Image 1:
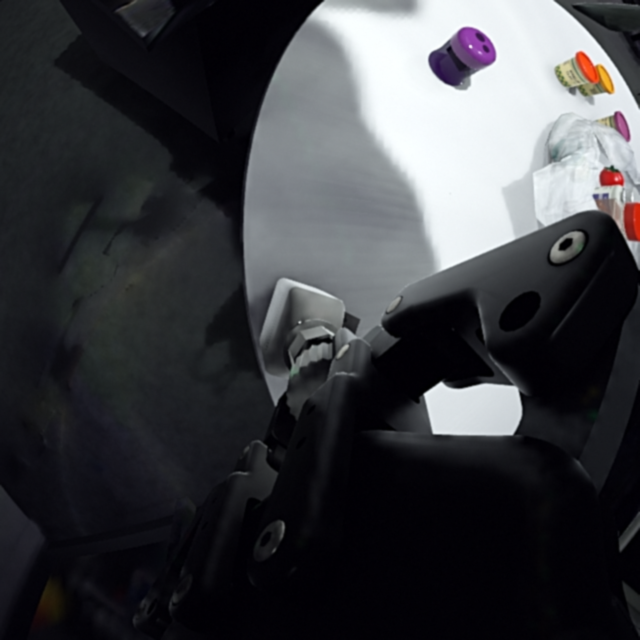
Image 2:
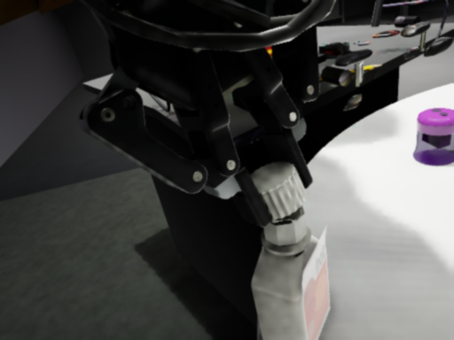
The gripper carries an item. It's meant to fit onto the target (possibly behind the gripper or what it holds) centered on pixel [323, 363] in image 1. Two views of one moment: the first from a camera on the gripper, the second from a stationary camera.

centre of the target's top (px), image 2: (282, 211)
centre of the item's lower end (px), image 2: (279, 202)
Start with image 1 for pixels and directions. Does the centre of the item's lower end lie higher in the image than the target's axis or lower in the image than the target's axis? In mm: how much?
lower, 3.9 mm
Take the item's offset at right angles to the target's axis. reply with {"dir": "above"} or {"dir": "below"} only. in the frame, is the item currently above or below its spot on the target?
{"dir": "below"}
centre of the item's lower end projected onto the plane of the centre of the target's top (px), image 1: (323, 371)
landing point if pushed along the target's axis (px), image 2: (281, 215)
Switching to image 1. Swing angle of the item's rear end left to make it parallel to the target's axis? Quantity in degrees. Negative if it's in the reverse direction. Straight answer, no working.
-14.9
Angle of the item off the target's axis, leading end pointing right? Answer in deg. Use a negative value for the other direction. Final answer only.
+14.9
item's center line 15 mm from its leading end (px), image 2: (270, 181)
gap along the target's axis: 9.8 mm
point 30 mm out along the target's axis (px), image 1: (343, 390)
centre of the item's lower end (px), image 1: (328, 379)
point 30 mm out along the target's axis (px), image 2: (276, 169)
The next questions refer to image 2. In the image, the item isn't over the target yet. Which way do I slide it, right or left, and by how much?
Right, 0.7 mm
